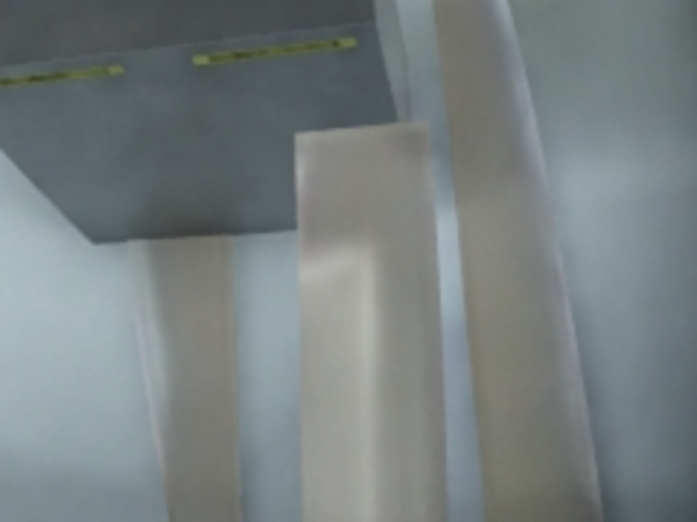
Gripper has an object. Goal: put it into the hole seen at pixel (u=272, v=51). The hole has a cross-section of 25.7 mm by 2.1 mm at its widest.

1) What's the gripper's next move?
Swing the object's rear end 6 degrees closer to the camera, pivoting on its leading end. Roll it 5 degrees counterclockwise, as seen from its rear end. Move the object 16.4 mm left and 4.1 mm closer to the camera. Then push it straight in.
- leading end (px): (362, 125)
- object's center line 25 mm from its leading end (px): (368, 255)
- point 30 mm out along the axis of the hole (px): (270, 194)
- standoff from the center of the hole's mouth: 14.0 mm
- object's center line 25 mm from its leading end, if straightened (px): (368, 250)
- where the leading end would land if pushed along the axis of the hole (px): (358, 62)
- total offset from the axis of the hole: 16.9 mm
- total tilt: 6 degrees
